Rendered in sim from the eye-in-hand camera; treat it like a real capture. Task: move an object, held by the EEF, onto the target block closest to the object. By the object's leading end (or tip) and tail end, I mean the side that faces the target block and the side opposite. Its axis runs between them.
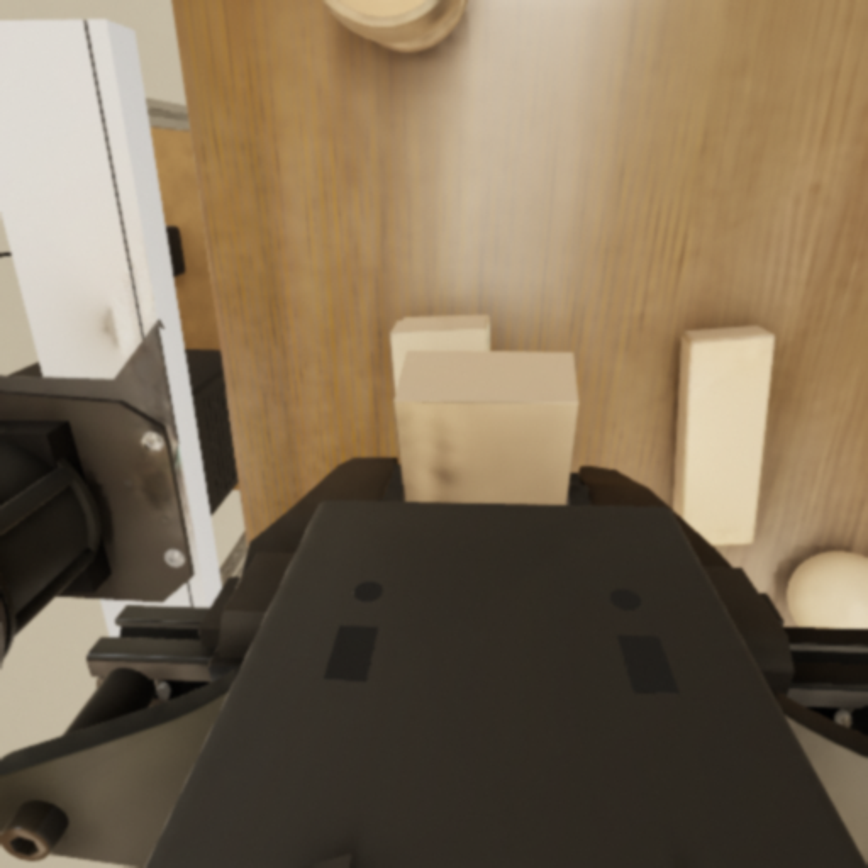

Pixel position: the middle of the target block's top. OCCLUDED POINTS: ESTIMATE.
[443, 422]
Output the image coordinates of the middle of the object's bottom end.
[484, 481]
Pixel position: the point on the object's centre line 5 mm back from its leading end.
[484, 499]
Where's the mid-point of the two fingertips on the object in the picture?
[484, 505]
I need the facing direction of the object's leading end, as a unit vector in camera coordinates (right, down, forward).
[0.07, -0.63, 0.77]
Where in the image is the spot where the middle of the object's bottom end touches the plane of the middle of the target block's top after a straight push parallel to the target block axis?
[485, 366]
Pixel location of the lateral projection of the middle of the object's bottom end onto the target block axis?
[420, 559]
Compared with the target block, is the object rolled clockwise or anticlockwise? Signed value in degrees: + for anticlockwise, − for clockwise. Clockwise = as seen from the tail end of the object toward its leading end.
-2
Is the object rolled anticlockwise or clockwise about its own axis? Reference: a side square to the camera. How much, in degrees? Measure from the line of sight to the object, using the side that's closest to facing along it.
0°
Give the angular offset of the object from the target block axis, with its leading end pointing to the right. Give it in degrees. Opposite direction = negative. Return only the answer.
-1
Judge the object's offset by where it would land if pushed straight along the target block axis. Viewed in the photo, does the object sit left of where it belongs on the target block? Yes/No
No
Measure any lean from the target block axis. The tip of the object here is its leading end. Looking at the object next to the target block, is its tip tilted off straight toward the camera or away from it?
Its tip is tilted off toward the camera.
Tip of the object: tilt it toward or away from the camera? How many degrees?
Away, 15°
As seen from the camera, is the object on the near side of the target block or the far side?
near
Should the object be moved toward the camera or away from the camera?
away from the camera
